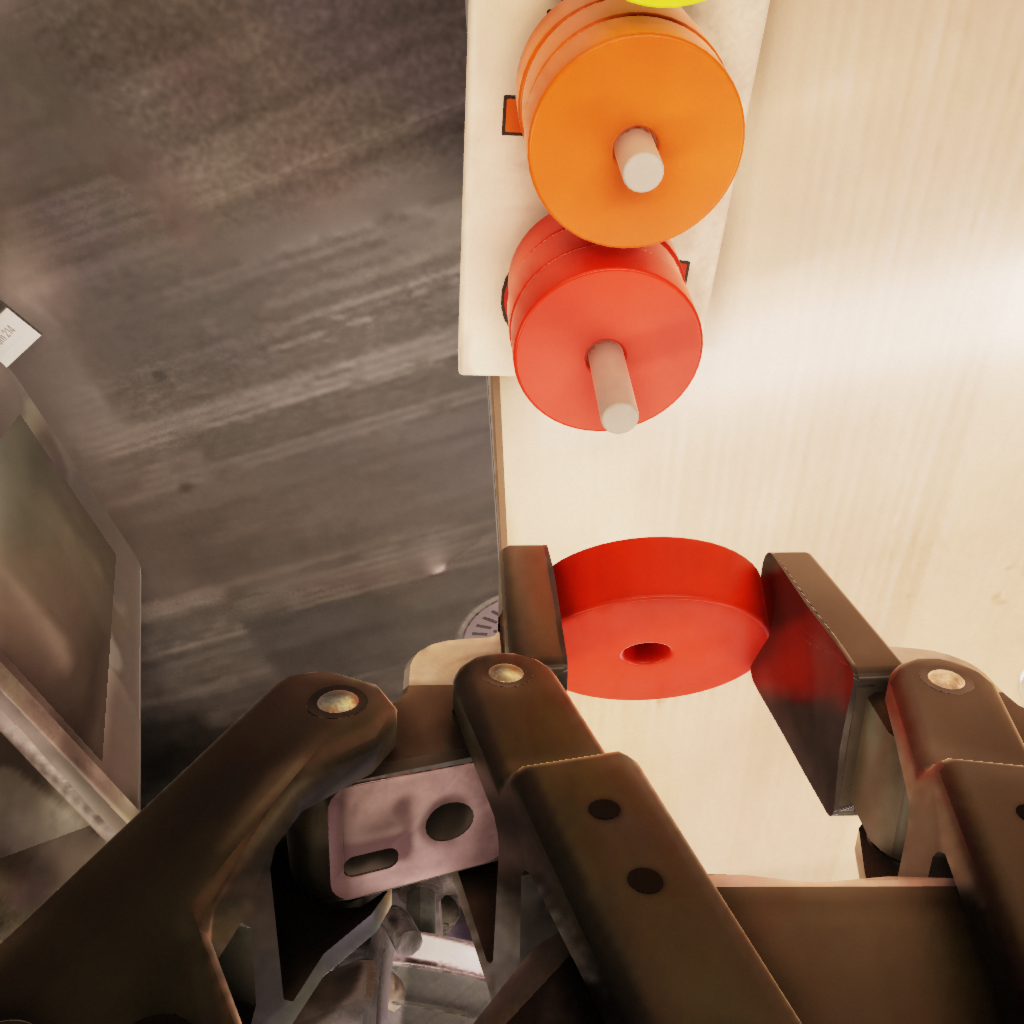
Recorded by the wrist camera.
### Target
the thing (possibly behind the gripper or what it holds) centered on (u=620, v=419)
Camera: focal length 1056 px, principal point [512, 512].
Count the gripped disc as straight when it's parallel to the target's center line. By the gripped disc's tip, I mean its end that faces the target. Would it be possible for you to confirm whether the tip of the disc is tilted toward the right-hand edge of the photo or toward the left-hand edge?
It is tilted toward the right-hand edge.
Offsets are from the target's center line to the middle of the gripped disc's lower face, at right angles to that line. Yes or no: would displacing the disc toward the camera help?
Yes
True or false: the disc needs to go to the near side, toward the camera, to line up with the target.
True
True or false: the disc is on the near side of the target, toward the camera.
False
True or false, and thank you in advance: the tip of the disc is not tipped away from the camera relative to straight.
True
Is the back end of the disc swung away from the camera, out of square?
Yes
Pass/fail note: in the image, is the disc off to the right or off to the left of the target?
Off to the left
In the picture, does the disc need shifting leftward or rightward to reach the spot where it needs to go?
It needs shifting rightward.
